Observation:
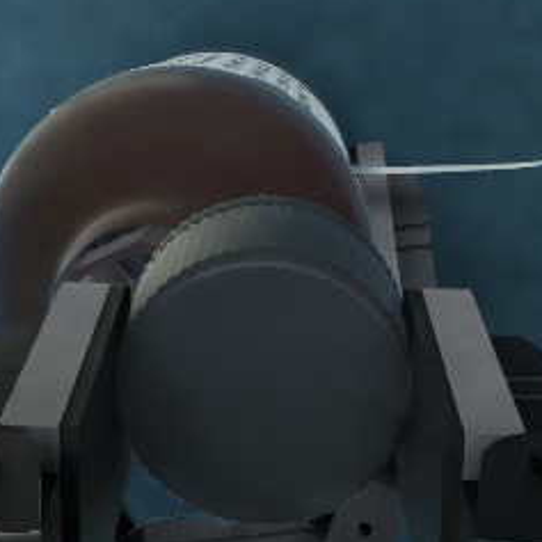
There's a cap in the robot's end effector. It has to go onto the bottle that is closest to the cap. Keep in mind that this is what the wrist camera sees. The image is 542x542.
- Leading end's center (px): (267, 324)
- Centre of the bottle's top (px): (144, 333)
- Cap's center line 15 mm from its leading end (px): (264, 379)
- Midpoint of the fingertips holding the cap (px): (264, 397)
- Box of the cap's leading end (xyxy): [131, 193, 403, 449]
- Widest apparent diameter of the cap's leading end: 272 px
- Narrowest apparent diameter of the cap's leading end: 254 px
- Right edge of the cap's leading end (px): (403, 324)
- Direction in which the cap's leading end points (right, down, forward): [0.01, -0.24, 0.97]
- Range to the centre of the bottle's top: 19.3 cm
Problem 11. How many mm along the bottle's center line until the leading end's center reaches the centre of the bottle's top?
Hard to tell when looking along the axis: probably 21 to 41 mm. A side view would help.
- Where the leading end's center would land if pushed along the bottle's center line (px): (271, 279)
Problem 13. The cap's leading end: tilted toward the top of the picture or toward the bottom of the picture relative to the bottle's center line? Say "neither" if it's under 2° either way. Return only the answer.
Up
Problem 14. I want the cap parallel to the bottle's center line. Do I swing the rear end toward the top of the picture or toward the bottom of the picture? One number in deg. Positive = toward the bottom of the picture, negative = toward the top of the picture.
-9
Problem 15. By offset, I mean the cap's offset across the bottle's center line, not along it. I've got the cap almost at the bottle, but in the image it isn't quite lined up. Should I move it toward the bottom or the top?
bottom
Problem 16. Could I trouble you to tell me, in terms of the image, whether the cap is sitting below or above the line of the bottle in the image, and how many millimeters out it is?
Above, 7.2 mm
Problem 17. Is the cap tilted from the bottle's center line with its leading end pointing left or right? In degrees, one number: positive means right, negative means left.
0
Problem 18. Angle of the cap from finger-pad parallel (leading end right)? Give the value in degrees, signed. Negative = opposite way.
1
